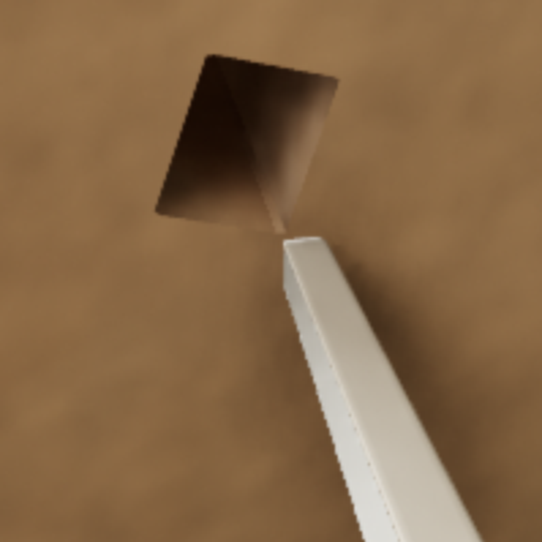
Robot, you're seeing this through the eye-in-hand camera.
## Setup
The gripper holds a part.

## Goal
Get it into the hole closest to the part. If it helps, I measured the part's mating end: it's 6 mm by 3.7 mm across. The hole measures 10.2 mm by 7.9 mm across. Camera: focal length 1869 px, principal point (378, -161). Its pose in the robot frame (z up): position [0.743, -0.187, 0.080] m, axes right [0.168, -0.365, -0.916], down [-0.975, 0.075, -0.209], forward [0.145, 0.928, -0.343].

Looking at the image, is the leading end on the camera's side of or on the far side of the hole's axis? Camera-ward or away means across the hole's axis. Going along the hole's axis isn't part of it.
Far side

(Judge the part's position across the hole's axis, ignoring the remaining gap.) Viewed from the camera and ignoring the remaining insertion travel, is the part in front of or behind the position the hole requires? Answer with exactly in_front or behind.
behind

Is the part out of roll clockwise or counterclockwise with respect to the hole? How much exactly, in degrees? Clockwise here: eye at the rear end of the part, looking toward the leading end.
Counterclockwise, 17 deg

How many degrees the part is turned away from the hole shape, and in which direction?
17° counterclockwise

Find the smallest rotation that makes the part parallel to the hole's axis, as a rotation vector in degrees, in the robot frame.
[0, 0, -1]

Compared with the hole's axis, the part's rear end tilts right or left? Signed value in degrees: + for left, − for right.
0

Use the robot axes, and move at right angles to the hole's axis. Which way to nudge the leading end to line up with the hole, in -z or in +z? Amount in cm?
+z, 0.5 cm

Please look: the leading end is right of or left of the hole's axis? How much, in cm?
Right, 0.1 cm

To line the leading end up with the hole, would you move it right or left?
Left

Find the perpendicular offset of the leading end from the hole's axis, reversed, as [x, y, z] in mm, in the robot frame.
[5.3, -2.5, 5.0]
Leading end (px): (301, 253)
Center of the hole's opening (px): (247, 146)
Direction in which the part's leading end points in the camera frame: [-0.26, -0.34, 0.90]

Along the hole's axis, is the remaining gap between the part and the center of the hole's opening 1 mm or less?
Yes
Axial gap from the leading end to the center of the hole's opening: 0.1 cm
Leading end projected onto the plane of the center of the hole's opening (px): (299, 248)
